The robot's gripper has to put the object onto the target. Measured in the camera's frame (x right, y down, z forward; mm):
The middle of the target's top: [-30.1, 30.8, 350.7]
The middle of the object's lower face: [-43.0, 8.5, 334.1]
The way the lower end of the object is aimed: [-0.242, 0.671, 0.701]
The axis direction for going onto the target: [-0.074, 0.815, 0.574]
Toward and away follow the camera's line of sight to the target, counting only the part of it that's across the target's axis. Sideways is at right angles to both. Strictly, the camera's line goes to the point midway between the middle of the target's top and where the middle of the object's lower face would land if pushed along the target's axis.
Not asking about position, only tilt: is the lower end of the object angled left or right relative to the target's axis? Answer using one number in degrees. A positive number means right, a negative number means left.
-9
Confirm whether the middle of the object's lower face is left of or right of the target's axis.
left
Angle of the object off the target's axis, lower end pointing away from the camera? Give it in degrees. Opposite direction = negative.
12
